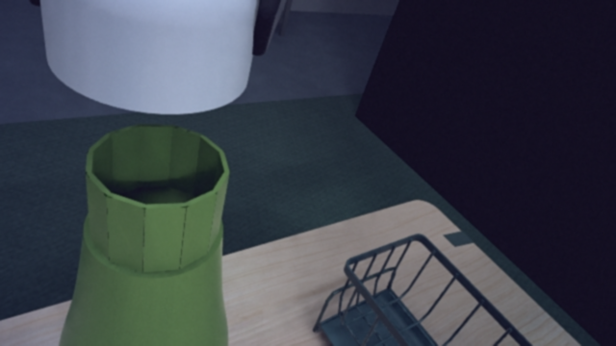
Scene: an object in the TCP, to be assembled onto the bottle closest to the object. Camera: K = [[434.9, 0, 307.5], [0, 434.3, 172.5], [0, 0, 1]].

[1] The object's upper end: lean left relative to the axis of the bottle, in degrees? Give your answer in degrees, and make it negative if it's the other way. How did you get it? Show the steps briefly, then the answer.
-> Bottom at [155, 62]
10 mm back along its center line: [156, 20]
If it were straight, that would be at [156, 20]
The difference has a component of 0.1 px left
At about 4.9 px/mm, that's 0.1 / 4.9 = 0.0 mm
Its upper end leans asin(0.0 / 10) = 0° that way
=> 0

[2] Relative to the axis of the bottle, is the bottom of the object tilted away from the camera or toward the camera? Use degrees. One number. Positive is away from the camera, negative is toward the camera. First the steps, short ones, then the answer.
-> Bottom at [155, 62]
10 mm back along its center line: [156, 20]
If it were straight, that would be at [156, 20]
The difference has a component of 0.4 px toward the camera
At about 1.74 px/mm, that's 0.4 / 1.74 = 0.2 mm
Its upper end leans asin(0.2 / 10) = 1° that way, so its bottom points away from the camera
=> +1

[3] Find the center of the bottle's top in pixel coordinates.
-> [160, 161]

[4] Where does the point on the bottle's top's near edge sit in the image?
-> [159, 209]

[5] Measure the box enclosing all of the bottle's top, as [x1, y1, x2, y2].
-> [85, 124, 229, 208]

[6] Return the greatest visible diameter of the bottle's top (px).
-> 144 px

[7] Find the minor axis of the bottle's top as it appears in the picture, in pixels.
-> 85 px

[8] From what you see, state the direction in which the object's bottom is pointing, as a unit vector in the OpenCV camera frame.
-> [-0.25, 0.76, 0.61]

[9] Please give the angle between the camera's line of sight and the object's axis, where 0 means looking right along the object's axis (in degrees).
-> 63°

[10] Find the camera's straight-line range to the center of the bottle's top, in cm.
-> 12.6 cm

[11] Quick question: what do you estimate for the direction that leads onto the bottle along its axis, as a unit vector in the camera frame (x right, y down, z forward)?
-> [-0.24, 0.77, 0.59]

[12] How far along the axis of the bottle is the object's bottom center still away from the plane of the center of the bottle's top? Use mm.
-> 29.6 mm

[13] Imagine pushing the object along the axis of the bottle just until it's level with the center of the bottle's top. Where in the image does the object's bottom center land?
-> [151, 161]
